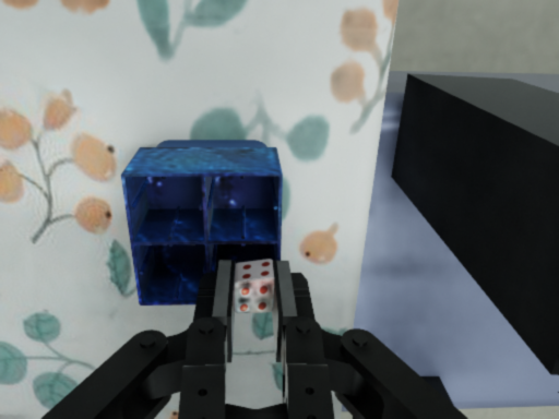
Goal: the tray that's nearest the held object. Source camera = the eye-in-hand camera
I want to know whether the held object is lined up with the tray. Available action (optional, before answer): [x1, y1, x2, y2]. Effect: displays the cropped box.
[190, 190, 330, 330]
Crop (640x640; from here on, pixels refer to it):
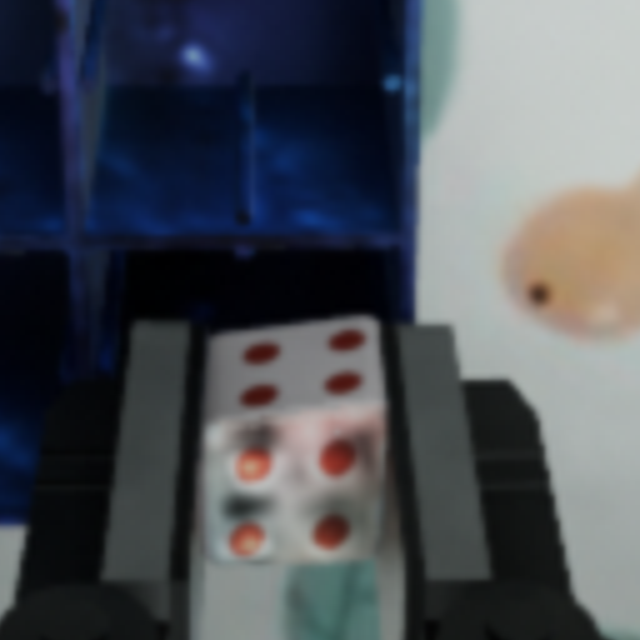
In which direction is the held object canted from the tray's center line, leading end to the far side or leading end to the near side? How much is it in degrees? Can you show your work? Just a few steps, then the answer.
Leading end at x=293, y=389
10 mm back along its center line: x=294, y=449
If it were straight, that would be at x=295, y=448
The difference has a component of 1.0 px to the far side
At about 9.56 px/mm, that's 1.0 / 9.56 = 0.1 mm
Its tail end leans asin(0.1 / 10) = 1° that way, so its leading end points to the near side
So: near side, 1 degree
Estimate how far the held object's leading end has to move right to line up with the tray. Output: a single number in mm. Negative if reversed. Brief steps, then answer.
Leading end at x=293, y=389, tray at x=245, y=385
Gap along the axis ≈ 2.6 mm
Pushed straight in, it lands at x=292, y=374
Its miss has a component of 46.8 px right
Scale that way ≈ 10.68 px/mm
Offset = 46.8 / 10.68 = 4.4 mm
So: -4.4
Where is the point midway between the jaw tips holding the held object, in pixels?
x=292, y=451
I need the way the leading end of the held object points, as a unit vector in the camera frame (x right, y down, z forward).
[-0.06, -0.42, 0.91]
